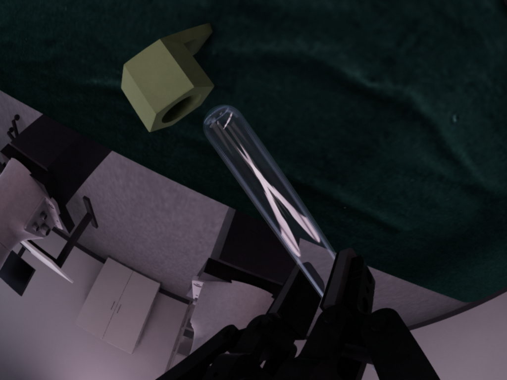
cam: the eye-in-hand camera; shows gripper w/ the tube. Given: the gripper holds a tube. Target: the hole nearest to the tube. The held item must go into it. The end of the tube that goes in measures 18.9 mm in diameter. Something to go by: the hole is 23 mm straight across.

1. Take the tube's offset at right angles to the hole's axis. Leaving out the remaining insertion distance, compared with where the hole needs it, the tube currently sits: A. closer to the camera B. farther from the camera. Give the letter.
A
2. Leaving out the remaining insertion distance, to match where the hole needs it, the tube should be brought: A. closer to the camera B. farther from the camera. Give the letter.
B
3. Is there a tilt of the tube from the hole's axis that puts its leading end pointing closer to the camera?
no
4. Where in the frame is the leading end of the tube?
[212, 109]
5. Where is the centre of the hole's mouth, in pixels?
[181, 108]
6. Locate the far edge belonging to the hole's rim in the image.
[185, 112]
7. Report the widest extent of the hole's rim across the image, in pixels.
47
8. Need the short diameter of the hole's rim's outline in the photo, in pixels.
13
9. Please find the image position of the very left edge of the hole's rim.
[162, 122]
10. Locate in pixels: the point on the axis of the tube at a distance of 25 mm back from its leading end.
[243, 153]
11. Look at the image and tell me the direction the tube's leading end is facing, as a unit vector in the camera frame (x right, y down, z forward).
[-0.57, -0.81, -0.08]
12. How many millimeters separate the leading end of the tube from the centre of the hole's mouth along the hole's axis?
10.8 mm
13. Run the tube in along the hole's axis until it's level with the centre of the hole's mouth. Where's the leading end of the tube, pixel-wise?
[199, 91]
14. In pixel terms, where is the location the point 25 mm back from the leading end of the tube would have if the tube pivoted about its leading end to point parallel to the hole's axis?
[243, 153]
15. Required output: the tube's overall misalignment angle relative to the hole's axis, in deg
5
